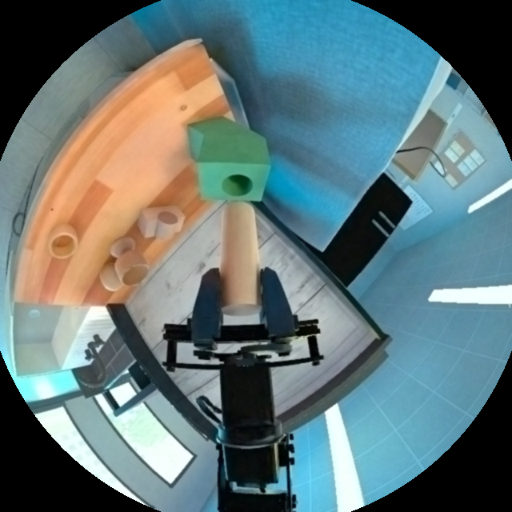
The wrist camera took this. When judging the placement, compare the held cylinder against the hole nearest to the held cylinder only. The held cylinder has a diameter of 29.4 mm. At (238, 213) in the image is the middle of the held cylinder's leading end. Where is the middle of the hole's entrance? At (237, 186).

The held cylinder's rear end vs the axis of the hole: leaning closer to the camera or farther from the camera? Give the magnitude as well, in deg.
9.4 deg closer
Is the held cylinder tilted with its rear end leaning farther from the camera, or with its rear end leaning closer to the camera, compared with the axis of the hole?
Closer
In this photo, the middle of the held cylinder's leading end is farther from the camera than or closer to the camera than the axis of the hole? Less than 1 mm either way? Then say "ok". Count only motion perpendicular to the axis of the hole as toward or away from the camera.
Farther
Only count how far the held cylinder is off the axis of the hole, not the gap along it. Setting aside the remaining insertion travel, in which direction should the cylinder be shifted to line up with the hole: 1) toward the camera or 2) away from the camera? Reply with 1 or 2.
1
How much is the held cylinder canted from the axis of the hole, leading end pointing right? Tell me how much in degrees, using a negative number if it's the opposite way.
0.0
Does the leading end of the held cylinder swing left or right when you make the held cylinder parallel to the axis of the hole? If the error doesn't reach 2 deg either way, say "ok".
ok
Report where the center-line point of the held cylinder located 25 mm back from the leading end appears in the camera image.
(238, 234)
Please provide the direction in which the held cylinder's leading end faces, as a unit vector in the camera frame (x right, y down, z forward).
[-0.08, -0.84, 0.54]
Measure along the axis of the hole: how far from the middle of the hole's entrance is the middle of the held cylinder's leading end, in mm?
27.3 mm
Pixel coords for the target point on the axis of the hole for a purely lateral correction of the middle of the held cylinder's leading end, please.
(237, 208)
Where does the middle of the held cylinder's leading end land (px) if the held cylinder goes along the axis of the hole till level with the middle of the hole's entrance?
(237, 191)
